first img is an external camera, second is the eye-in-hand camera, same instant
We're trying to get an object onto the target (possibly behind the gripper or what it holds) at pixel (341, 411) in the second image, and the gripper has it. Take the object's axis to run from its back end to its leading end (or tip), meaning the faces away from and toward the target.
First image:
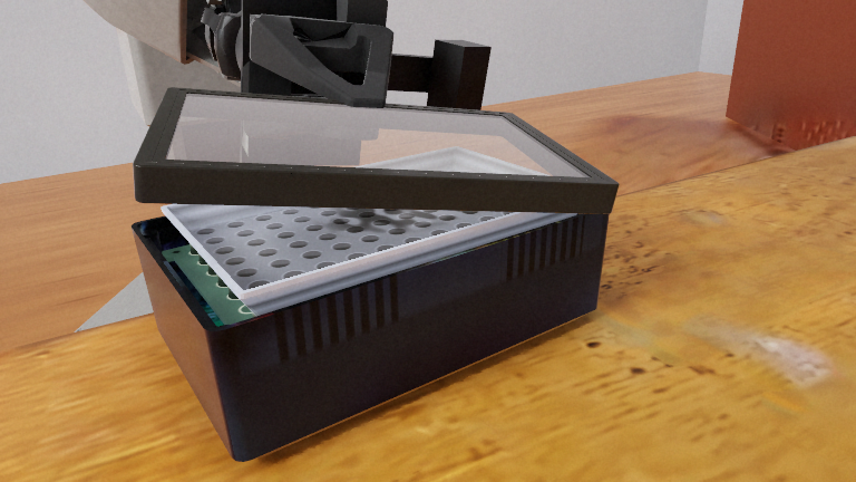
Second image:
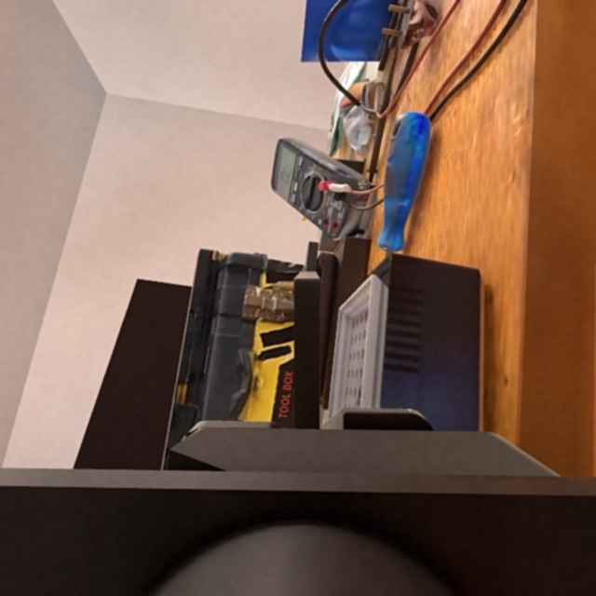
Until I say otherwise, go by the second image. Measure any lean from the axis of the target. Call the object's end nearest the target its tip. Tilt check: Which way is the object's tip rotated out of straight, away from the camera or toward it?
The tip is rotated 7° toward the camera.
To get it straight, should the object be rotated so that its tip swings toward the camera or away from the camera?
Away from the camera
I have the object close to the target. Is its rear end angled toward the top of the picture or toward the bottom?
Bottom
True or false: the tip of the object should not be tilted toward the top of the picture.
True
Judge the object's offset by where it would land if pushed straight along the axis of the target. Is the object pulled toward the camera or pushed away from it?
pulled
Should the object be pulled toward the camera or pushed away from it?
pushed
